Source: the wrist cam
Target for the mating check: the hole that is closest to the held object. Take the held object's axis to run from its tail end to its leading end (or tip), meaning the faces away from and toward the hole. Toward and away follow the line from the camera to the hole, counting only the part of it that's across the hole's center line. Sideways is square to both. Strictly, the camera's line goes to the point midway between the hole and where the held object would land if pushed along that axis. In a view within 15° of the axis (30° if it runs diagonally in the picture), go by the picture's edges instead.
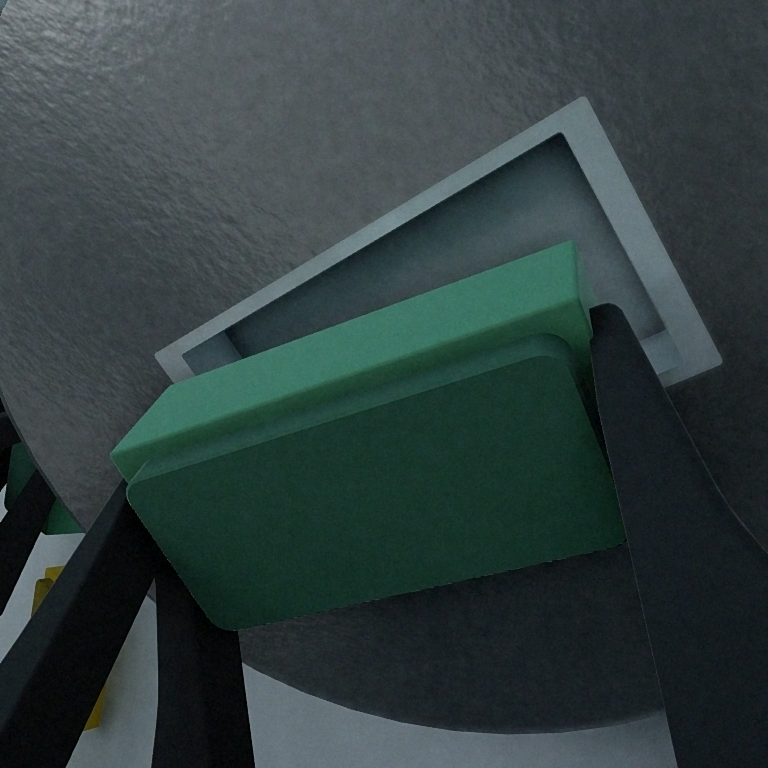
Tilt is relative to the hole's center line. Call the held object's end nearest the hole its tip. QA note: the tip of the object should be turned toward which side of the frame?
Right
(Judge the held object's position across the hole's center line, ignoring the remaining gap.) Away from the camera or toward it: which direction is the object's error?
Away from the camera.
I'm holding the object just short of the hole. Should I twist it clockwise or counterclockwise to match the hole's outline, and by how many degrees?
Counterclockwise, 9 degrees.
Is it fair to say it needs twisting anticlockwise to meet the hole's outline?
Yes
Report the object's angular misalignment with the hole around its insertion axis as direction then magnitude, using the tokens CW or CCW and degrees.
CW 9
